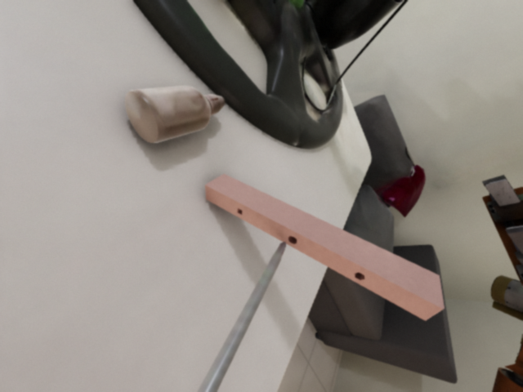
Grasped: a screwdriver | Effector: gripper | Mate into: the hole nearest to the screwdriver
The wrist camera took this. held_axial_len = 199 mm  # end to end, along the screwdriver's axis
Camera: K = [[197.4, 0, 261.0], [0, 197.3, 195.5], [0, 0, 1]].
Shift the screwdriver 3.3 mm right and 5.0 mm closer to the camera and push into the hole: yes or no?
No. Tilt the screwdriver's back end 5° left and 9° farther from the camera, pivoting on its leading end. Then make that move, and push it straight in.
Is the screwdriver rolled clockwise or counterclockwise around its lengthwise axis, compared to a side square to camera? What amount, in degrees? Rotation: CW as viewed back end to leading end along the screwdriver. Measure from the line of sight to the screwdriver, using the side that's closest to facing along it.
Unclear from this view: probably between 22° clockwise and 21° counterclockwise. A closer look or another angle would help.
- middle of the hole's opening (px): [292, 240]
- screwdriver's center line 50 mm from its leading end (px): [252, 304]
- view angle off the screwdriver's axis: 41°
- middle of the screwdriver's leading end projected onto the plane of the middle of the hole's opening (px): [285, 241]
